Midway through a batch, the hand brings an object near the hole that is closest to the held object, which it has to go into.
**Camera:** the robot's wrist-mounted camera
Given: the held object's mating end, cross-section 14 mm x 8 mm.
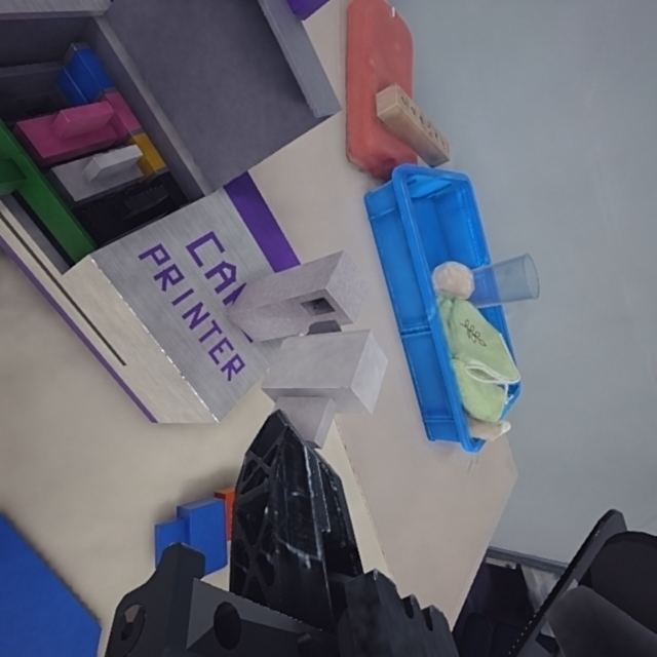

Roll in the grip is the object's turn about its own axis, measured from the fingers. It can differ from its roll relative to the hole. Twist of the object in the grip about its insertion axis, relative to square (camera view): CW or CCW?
CW

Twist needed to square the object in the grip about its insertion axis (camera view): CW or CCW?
CCW

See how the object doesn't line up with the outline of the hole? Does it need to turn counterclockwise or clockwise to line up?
counterclockwise

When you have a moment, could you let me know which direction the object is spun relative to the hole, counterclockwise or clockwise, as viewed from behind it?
Clockwise

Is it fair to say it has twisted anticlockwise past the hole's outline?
No

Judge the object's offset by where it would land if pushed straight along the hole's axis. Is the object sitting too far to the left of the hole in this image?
No

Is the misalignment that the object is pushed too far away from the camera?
No

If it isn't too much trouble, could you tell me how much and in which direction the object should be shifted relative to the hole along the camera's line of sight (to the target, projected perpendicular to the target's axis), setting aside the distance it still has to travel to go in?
5.0 mm away from the camera
